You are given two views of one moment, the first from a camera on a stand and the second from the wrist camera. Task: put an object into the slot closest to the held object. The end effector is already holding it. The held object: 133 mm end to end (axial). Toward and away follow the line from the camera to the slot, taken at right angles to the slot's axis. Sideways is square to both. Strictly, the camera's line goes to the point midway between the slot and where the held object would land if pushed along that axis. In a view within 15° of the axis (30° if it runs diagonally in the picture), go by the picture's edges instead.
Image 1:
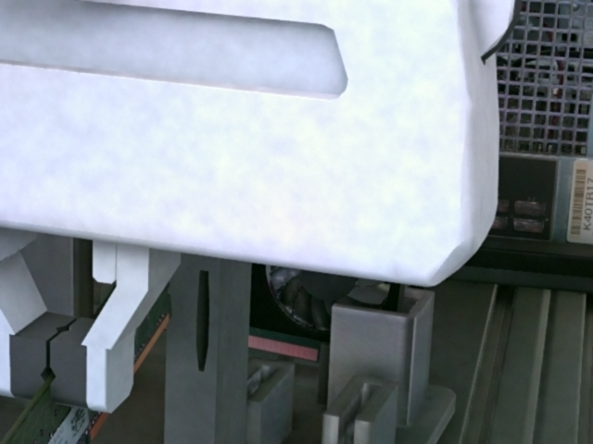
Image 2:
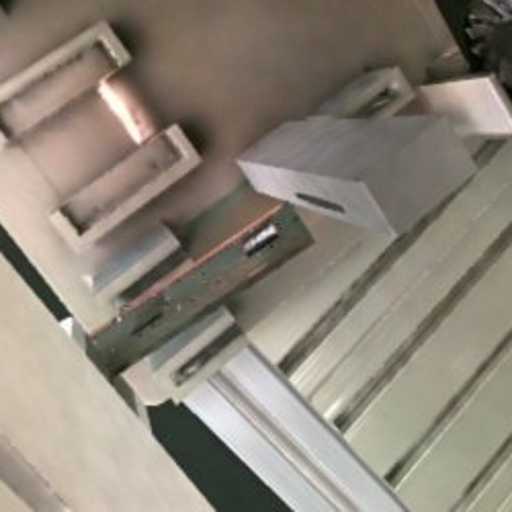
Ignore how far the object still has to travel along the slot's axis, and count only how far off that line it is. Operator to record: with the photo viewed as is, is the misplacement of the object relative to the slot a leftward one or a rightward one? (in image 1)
Leftward

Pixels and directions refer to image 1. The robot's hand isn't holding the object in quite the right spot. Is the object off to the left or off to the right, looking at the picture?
It's off to the left.

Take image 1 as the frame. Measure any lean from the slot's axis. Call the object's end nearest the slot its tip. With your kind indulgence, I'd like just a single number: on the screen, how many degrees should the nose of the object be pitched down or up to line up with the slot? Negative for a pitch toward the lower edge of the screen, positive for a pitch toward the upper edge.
-14.3°

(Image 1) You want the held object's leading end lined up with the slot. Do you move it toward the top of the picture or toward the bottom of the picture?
down

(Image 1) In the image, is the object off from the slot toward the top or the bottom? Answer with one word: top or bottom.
top
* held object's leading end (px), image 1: (166, 270)
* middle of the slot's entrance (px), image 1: (202, 321)
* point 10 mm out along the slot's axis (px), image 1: (190, 332)
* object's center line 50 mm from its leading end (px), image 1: (96, 371)
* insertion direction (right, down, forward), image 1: [0.31, -0.27, 0.91]
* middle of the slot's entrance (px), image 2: (317, 201)
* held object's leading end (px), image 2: (300, 218)
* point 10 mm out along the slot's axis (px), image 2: (291, 221)
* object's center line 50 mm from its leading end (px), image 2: (143, 324)
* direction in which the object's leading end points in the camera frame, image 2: [0.82, -0.57, -0.07]
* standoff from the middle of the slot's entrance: 12.0 mm
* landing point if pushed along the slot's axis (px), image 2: (335, 190)
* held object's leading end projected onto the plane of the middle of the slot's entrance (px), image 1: (182, 258)
